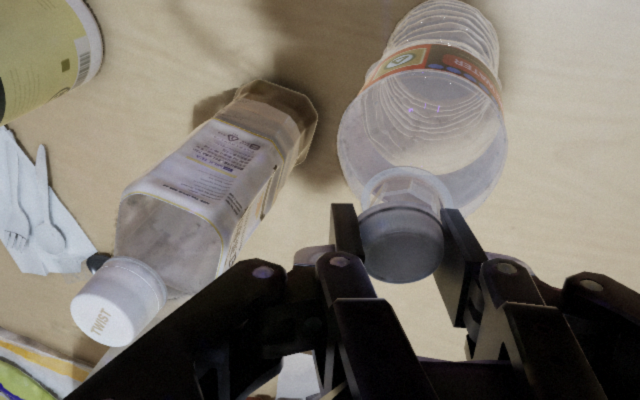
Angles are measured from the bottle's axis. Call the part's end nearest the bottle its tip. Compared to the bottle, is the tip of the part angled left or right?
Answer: Left.

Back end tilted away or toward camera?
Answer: away

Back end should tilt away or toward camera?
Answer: toward

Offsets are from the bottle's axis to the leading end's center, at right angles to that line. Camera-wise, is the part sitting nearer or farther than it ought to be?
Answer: farther

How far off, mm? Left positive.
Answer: 1.5 mm

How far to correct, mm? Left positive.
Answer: -1.5 mm

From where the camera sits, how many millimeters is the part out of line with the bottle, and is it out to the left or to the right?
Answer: 1.5 mm, to the left
